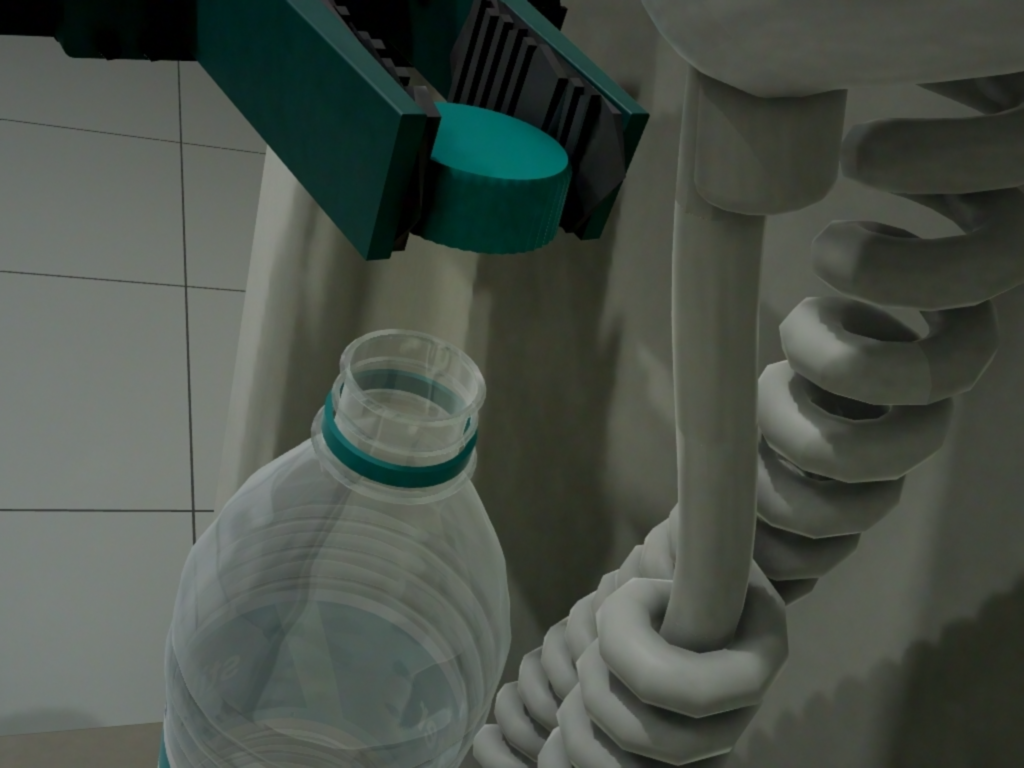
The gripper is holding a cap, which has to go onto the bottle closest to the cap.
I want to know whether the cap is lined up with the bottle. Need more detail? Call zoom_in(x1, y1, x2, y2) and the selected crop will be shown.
zoom_in(190, 40, 670, 520)
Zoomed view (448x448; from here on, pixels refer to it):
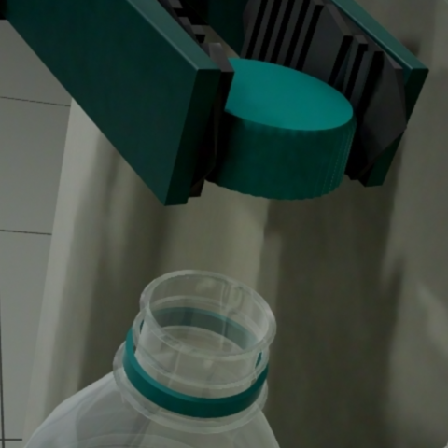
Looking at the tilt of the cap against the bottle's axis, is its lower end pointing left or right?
right
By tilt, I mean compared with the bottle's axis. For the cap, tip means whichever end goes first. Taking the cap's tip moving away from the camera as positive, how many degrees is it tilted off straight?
-3°
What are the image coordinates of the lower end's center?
(255, 155)
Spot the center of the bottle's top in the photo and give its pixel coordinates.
(210, 309)
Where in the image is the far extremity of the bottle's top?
(220, 271)
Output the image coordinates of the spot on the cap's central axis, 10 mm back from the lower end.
(267, 102)
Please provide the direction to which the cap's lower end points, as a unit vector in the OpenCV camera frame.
[-0.23, 0.81, 0.54]
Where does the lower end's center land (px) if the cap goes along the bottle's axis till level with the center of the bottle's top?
(211, 311)
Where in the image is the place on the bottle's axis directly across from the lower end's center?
(253, 153)
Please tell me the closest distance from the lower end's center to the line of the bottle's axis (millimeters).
0.6 mm
